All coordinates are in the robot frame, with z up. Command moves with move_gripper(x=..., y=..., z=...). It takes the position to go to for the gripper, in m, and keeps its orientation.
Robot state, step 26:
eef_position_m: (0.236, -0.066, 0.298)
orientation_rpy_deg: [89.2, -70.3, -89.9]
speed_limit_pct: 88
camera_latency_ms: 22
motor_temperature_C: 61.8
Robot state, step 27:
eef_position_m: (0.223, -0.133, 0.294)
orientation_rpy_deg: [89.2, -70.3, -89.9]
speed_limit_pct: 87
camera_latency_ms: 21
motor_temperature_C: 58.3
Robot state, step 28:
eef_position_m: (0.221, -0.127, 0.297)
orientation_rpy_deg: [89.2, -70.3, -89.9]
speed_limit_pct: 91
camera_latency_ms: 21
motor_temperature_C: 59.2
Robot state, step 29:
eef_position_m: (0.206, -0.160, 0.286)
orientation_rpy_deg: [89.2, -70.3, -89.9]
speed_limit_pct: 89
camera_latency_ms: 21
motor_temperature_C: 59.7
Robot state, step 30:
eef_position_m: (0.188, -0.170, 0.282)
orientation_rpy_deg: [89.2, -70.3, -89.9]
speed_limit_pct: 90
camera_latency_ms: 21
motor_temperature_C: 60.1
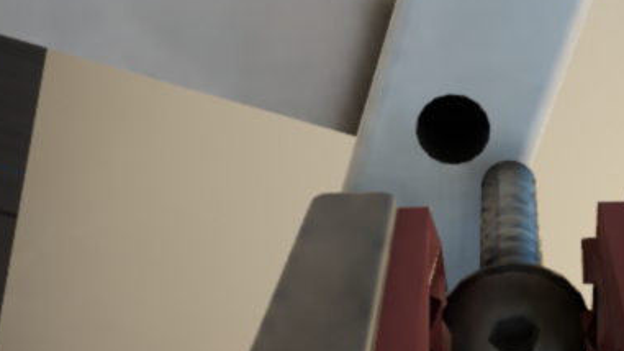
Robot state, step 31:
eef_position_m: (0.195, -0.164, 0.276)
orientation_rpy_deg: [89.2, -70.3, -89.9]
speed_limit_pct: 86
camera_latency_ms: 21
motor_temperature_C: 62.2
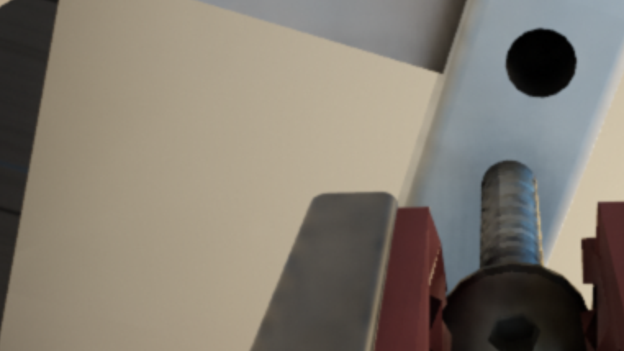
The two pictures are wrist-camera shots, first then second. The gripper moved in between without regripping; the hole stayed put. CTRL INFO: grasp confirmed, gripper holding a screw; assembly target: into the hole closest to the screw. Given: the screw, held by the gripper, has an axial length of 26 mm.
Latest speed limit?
86%
